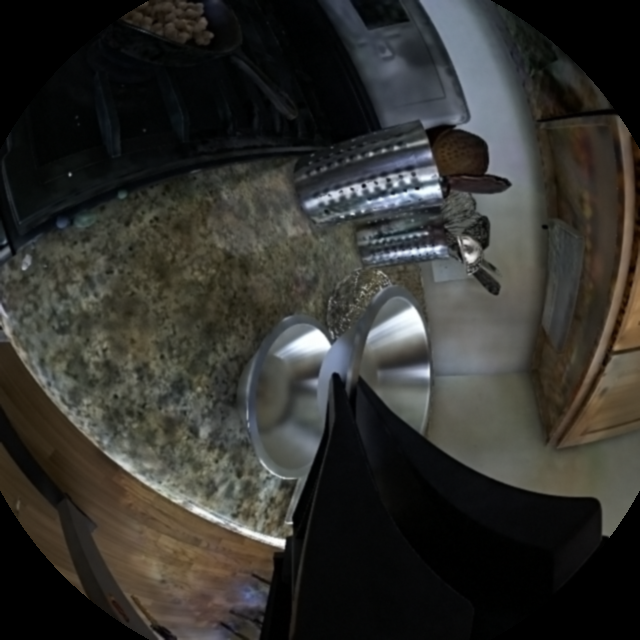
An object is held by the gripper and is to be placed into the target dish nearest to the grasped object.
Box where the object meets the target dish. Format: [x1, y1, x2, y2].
[200, 240, 480, 520]
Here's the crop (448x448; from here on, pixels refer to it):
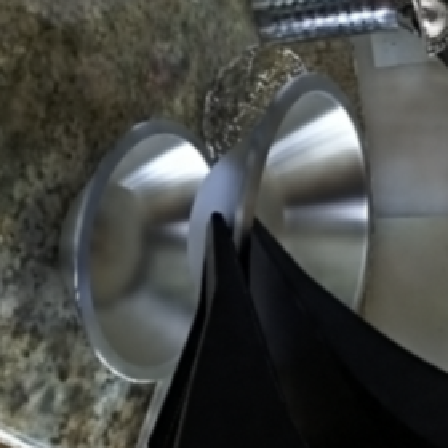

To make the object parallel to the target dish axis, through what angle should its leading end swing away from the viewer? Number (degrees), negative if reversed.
-11

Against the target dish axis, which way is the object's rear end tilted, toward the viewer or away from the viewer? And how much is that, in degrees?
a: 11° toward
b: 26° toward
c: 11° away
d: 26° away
a

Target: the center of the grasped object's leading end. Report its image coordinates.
[236, 232]

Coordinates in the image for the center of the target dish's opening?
[173, 253]

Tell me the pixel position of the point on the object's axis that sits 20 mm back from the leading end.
[272, 236]

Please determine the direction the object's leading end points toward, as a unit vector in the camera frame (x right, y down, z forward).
[-0.76, 0.07, 0.65]

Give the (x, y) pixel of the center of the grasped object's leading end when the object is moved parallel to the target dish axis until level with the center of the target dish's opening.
[175, 229]

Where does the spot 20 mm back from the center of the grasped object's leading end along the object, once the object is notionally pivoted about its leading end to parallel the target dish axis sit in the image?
[275, 233]

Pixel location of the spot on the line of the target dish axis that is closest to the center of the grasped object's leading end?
[235, 258]
